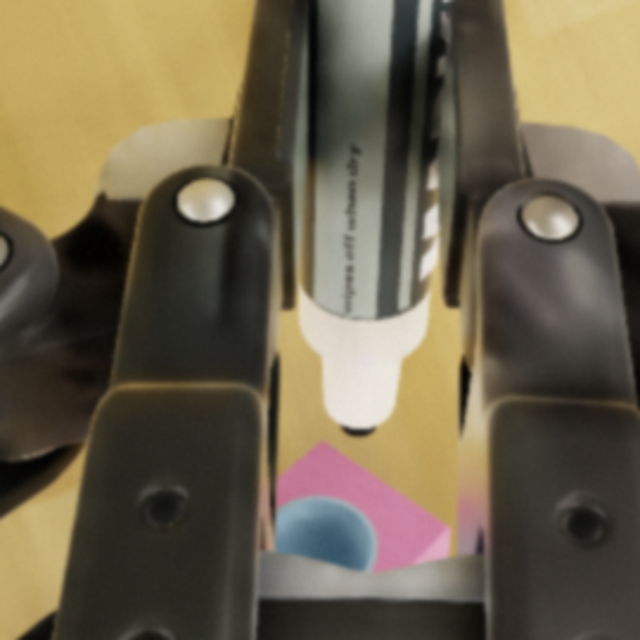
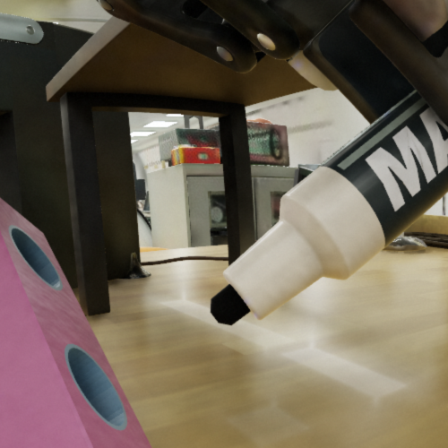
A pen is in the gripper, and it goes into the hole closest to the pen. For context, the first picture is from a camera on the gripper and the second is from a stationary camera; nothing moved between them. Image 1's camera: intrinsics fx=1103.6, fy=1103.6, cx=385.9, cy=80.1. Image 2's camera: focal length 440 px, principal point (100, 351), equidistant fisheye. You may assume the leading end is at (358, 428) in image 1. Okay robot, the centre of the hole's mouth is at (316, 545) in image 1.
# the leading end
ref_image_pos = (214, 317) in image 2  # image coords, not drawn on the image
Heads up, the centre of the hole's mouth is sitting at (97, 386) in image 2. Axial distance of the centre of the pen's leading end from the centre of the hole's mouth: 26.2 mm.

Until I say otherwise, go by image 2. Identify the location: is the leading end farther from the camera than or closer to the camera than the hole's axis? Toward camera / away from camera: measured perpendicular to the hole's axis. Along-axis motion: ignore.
closer
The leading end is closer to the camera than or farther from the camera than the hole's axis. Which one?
closer
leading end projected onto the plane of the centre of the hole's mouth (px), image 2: (93, 398)
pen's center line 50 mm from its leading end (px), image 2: (415, 154)
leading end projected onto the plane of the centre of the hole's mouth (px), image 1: (354, 546)
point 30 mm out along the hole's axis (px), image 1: (318, 408)
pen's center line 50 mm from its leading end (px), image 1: (371, 161)
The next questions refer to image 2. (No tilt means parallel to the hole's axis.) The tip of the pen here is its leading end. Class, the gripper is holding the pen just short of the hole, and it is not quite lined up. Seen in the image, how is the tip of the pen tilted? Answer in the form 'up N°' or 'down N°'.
down 4°
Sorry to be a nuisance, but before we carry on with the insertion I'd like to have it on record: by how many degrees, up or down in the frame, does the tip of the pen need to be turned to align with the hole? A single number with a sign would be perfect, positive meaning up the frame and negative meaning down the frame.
+4°
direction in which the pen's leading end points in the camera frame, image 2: [-0.75, 0.60, 0.28]
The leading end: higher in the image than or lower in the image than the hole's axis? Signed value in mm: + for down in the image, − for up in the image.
1.6
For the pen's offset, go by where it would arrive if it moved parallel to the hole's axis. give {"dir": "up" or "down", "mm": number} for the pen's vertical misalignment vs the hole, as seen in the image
{"dir": "down", "mm": 1.6}
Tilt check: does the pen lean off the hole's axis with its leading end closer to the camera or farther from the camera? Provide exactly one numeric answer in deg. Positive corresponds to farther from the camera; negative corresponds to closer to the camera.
1
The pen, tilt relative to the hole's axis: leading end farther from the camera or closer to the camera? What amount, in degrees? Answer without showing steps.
farther, 1°
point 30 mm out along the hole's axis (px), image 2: (226, 298)
